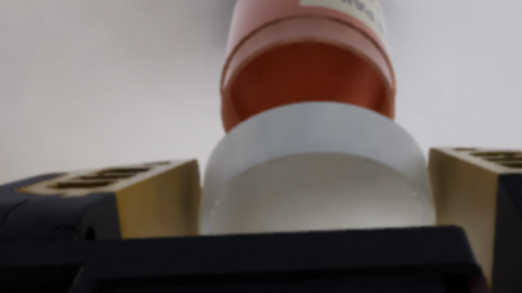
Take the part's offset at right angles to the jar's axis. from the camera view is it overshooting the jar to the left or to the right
to the right
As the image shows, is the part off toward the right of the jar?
Yes
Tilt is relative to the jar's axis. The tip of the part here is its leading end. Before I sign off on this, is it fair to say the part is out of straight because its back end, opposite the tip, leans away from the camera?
Yes
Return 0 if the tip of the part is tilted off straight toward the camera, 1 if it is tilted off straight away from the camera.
0
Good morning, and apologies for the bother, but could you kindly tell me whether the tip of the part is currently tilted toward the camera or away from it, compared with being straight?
Toward
